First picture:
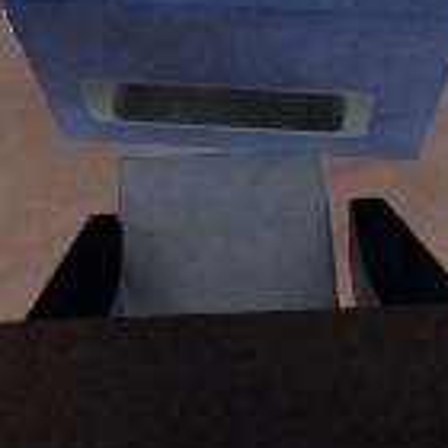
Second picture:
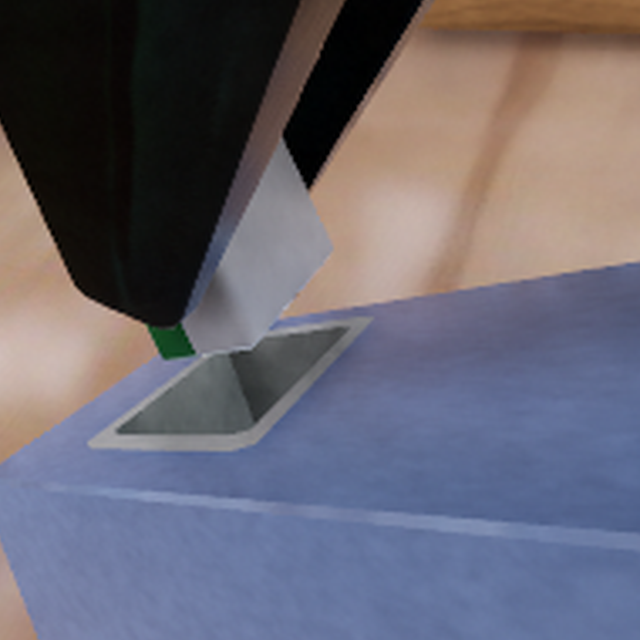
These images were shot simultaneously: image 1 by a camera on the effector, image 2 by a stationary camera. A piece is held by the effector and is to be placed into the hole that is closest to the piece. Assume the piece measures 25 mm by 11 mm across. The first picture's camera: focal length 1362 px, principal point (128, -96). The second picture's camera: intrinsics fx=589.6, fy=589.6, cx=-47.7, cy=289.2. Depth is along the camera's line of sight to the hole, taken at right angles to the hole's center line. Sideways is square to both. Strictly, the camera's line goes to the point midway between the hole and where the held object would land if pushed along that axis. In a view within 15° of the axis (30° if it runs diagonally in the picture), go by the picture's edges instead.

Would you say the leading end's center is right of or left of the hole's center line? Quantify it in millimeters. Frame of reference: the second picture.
Right, 4.5 mm
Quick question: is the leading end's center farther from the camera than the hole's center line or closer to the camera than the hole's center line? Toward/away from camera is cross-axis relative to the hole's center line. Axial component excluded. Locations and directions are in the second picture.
Closer
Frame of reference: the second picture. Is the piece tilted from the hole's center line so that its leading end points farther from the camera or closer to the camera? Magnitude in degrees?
Farther, 5°
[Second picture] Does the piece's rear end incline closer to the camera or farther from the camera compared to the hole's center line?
Closer
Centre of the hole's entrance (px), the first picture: (225, 108)
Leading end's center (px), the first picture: (220, 159)
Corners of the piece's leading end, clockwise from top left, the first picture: (115, 154), (324, 143), (320, 164), (123, 174)
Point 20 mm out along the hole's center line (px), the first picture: (217, 265)
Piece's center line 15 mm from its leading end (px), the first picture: (228, 284)
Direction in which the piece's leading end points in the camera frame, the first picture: [-0.03, -0.91, 0.41]
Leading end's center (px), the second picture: (253, 307)
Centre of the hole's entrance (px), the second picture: (235, 378)
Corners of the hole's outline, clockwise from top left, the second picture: (107, 435), (229, 342), (353, 325), (245, 435)
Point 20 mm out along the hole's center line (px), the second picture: (176, 222)
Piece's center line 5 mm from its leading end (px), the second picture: (234, 267)
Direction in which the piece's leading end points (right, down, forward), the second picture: [0.46, 0.89, 0.07]
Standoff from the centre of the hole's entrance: 8.1 mm
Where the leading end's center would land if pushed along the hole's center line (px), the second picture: (279, 374)
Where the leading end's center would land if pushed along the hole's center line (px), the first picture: (224, 96)
